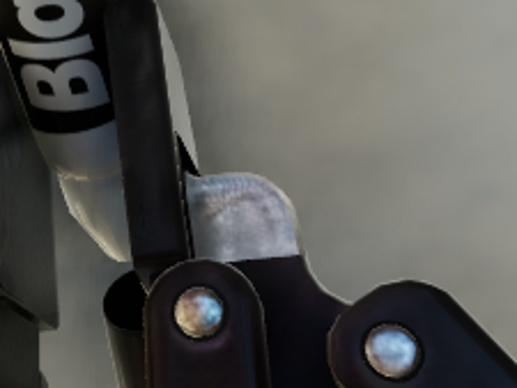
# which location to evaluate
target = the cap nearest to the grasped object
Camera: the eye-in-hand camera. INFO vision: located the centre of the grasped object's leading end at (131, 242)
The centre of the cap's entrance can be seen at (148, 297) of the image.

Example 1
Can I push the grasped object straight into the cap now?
Not yet. Tilt the grasped object's rear end 3° away from the viewer, pivoting on its leading end. Then slide it straight in.
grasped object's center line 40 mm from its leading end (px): (59, 22)
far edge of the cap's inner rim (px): (140, 267)
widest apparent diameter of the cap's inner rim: 92 px
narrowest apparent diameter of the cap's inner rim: 63 px
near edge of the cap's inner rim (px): (157, 328)
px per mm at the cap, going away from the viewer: 4.3
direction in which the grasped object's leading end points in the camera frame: [0.26, 0.85, 0.45]
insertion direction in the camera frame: [0.24, 0.88, 0.41]
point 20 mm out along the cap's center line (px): (119, 195)
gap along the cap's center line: 11.3 mm
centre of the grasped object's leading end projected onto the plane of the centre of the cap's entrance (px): (146, 298)
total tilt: 3°
